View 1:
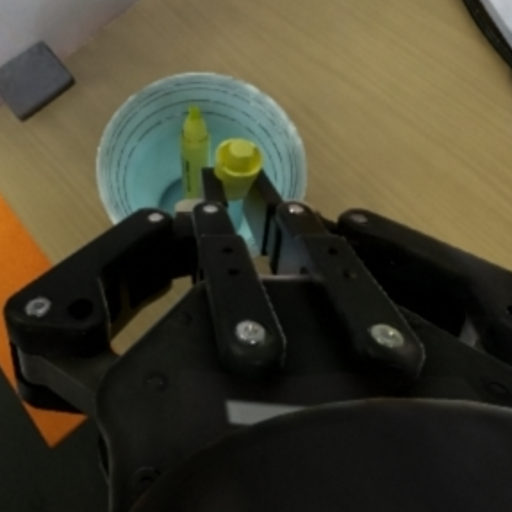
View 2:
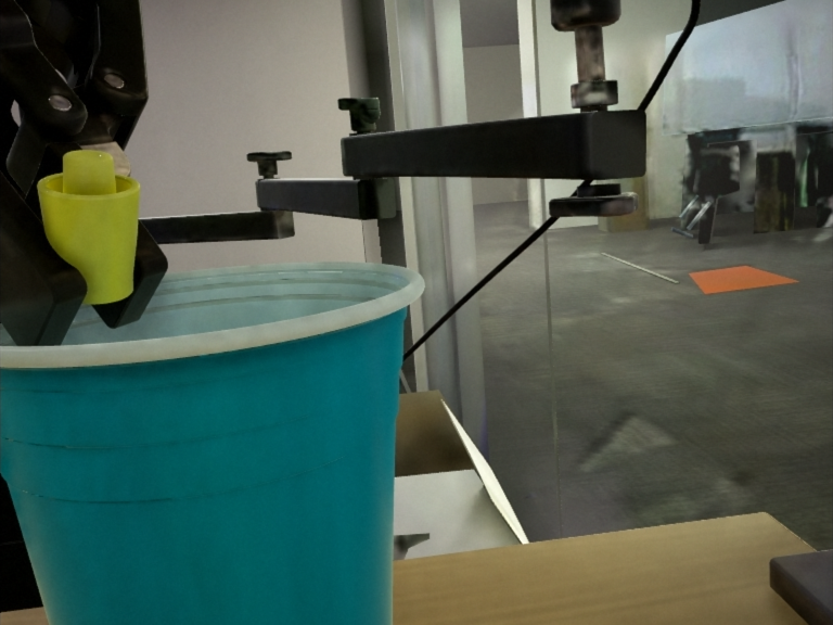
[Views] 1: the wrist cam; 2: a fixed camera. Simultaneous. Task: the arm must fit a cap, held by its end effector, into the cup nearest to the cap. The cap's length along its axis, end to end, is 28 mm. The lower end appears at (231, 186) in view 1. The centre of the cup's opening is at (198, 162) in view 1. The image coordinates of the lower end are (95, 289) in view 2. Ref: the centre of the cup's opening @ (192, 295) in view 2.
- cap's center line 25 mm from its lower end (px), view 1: (240, 152)
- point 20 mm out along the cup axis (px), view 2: (180, 199)
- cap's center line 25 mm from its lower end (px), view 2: (88, 170)
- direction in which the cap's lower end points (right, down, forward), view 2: [-0.10, 0.91, 0.40]
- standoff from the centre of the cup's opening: 3.3 mm
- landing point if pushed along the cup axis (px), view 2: (97, 305)
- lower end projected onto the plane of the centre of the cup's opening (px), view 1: (230, 188)
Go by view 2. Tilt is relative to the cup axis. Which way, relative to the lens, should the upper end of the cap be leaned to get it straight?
Away from the lens
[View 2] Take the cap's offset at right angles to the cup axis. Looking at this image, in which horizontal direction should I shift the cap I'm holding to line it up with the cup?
To the right.
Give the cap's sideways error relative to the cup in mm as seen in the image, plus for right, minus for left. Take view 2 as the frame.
-19.0 mm
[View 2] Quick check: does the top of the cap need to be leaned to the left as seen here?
Yes.
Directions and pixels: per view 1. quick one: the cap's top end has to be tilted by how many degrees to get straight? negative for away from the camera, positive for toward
+16°
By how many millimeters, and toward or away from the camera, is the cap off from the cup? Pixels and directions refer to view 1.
10.5 mm toward the camera.
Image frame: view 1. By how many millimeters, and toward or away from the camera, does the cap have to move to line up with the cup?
10.5 mm away from the camera.
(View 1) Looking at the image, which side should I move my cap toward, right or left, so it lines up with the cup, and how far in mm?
Left, 15.9 mm
